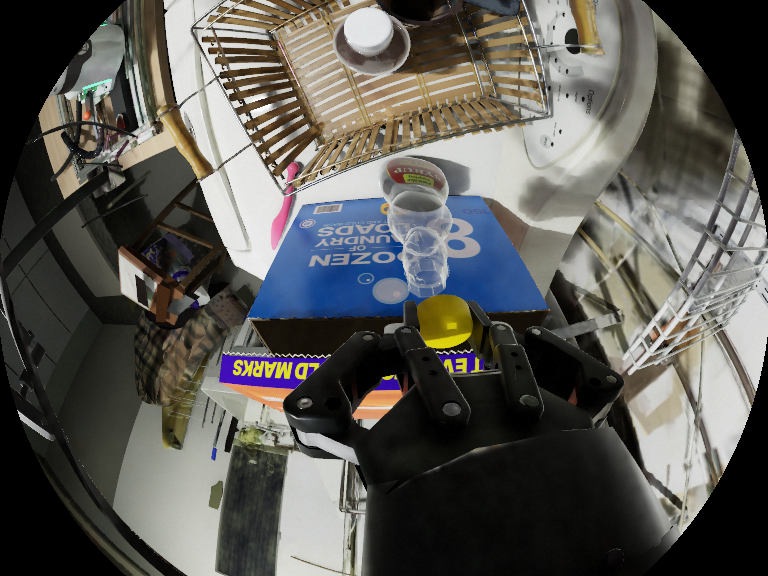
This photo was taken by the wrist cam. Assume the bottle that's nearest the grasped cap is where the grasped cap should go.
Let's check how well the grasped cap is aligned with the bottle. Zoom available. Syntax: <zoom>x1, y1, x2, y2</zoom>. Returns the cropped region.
<zoom>370, 250, 520, 400</zoom>
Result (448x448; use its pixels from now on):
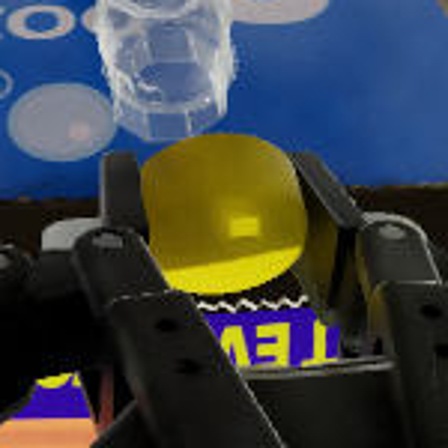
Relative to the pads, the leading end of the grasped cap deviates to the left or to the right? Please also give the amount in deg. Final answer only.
left, 0.6°
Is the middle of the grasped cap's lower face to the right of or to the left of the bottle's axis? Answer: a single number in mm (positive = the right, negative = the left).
+7
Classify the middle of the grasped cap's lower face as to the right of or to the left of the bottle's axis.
right
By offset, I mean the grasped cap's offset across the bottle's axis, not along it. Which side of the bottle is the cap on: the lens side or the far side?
the lens side
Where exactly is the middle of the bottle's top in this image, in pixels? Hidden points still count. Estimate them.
(170, 102)
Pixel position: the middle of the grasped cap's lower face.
(213, 190)
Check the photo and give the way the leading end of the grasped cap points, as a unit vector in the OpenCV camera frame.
[0.01, -0.68, 0.73]
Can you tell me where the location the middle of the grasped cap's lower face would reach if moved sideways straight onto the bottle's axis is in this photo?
(186, 219)
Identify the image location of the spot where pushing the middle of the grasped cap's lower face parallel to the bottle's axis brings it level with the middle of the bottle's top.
(193, 73)
